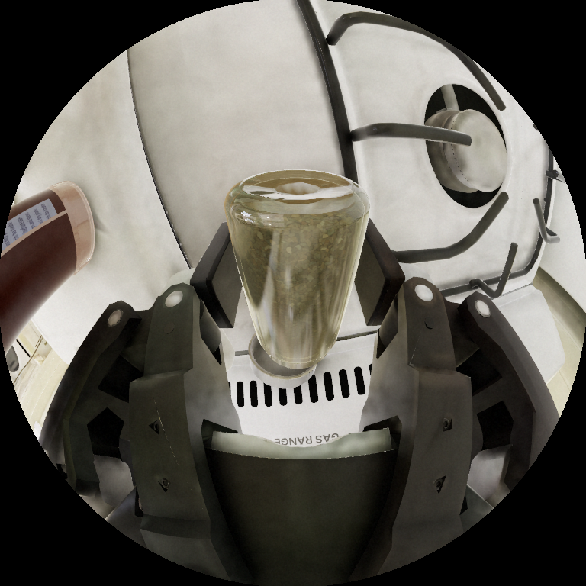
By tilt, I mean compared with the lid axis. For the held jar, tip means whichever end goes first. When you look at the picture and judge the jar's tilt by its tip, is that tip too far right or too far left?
The tip is too far right.
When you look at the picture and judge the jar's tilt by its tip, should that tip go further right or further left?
The tip should go further left.
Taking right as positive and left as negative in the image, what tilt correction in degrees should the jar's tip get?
-6°
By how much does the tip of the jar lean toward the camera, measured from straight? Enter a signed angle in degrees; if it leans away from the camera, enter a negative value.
-12°
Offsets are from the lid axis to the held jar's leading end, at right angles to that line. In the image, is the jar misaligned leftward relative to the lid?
No
